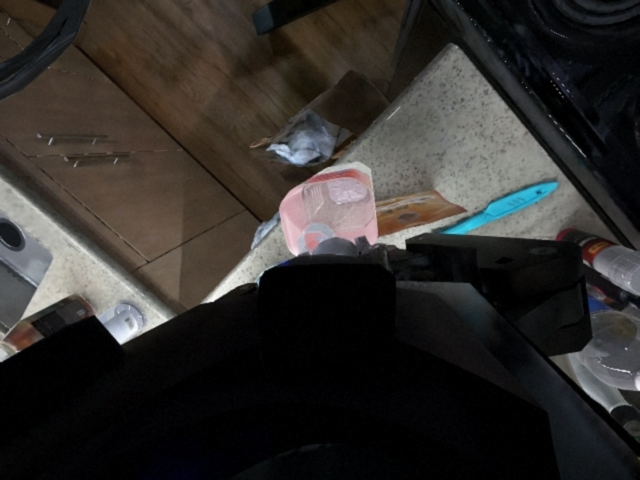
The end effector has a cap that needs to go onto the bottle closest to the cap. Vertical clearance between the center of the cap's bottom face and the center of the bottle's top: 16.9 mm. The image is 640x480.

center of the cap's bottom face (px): (335, 260)
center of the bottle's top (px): (314, 247)
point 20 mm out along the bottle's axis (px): (308, 259)
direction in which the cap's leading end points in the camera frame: [0.01, -0.34, 0.94]
